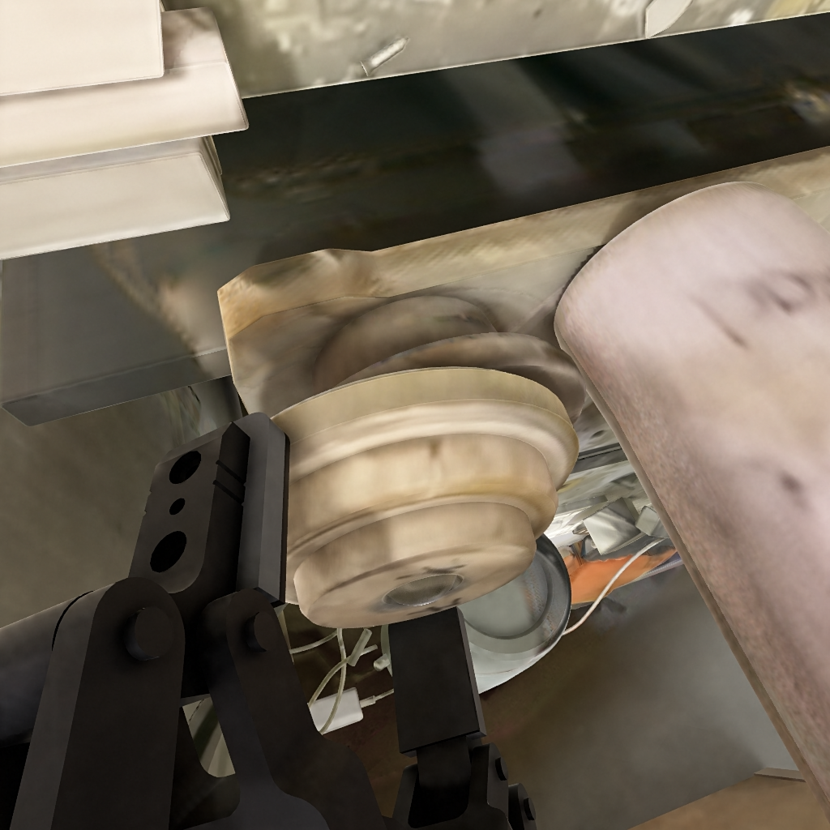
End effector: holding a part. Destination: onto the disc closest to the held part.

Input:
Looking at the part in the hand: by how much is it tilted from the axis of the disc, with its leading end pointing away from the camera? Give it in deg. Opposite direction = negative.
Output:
+4
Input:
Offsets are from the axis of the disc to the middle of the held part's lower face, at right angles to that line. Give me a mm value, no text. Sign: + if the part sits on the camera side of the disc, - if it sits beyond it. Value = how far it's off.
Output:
13.9
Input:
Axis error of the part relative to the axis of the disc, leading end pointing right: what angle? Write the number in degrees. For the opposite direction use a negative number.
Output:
+3
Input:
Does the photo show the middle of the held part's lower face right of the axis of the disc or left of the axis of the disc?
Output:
Left
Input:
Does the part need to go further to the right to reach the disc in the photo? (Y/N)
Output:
Y
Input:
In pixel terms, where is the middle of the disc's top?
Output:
(438, 460)
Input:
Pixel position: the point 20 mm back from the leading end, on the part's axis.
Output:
(411, 544)
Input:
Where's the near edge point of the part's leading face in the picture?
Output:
(351, 378)
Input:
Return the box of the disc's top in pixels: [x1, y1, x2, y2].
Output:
[282, 365, 585, 526]
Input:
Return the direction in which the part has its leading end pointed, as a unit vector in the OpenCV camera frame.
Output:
[-0.24, -0.82, 0.51]
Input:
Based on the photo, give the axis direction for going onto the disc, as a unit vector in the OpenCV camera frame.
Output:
[-0.31, -0.84, 0.45]
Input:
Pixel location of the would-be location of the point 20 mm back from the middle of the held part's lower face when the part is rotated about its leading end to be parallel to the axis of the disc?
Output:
(416, 544)
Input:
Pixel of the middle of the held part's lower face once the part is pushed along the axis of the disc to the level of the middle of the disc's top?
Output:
(388, 458)
